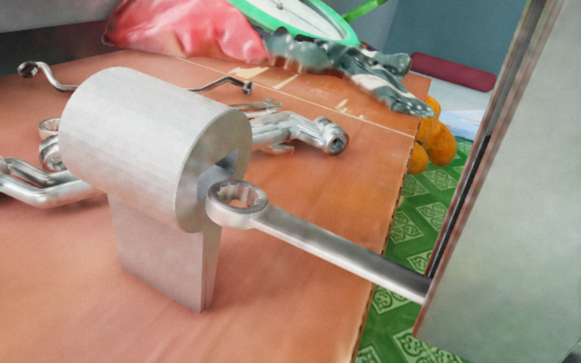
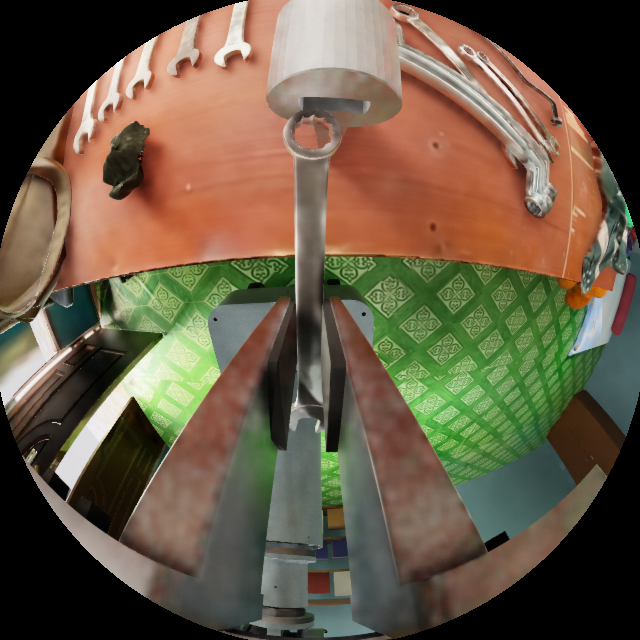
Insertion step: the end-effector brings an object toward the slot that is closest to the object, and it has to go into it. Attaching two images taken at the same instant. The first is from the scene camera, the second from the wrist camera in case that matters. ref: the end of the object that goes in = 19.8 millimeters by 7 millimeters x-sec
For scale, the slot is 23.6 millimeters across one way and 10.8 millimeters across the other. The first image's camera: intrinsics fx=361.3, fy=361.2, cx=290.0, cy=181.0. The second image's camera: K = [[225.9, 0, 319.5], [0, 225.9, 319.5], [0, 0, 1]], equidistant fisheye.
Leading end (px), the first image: (211, 191)
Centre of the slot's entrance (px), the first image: (218, 173)
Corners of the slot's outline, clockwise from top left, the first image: (197, 175), (238, 147), (235, 171), (196, 203)
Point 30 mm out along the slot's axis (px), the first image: (297, 208)
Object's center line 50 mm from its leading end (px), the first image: (353, 257)
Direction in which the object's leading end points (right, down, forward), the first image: [-0.89, -0.38, 0.25]
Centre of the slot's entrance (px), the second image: (334, 104)
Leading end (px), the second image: (313, 111)
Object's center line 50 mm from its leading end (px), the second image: (309, 244)
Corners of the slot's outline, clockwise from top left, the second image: (297, 97), (372, 101), (365, 114), (299, 110)
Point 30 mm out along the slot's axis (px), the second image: (331, 182)
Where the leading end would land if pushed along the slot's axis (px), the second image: (313, 107)
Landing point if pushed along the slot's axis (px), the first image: (206, 188)

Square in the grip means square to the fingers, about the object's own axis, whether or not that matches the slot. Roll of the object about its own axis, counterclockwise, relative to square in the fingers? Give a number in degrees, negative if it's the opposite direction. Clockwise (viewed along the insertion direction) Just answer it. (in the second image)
-4

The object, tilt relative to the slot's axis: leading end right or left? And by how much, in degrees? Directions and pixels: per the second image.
0 deg

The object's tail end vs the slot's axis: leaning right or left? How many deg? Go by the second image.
0 deg

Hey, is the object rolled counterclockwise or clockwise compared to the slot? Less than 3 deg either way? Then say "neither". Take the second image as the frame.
Clockwise

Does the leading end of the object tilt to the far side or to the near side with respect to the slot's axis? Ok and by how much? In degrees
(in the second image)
Near side, 1 deg

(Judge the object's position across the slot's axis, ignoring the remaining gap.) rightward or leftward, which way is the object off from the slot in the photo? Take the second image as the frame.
leftward

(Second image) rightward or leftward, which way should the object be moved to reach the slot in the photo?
rightward
